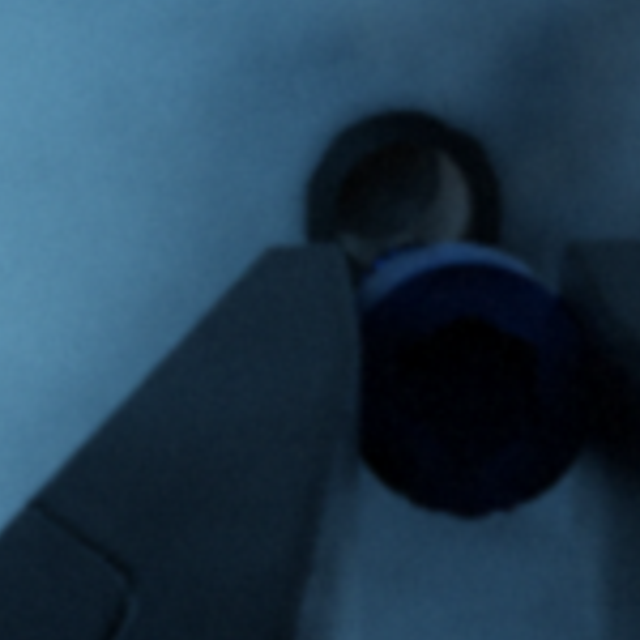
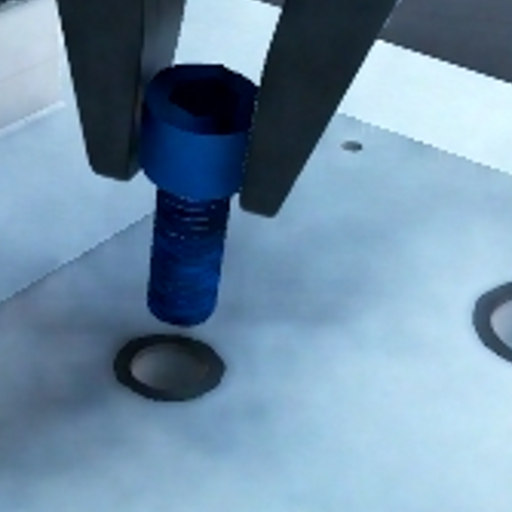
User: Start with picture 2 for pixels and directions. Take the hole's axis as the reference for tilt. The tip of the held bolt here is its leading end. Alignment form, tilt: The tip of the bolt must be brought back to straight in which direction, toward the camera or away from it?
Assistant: The tip must be brought back 9° toward the camera.
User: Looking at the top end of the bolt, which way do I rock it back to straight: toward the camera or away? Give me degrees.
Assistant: Away from the camera, 9°
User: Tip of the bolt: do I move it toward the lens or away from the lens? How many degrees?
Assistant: Toward the lens, 9°
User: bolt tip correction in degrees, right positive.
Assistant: 4
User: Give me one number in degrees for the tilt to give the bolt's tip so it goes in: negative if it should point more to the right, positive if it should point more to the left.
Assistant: -4°
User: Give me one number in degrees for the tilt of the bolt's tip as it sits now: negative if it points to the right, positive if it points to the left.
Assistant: +4°
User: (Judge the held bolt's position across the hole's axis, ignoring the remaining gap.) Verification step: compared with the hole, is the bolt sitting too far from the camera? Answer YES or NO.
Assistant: YES
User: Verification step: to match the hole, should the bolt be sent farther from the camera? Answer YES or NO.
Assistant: NO
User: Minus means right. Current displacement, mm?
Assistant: -1.2 mm
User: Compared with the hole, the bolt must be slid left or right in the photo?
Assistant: Left
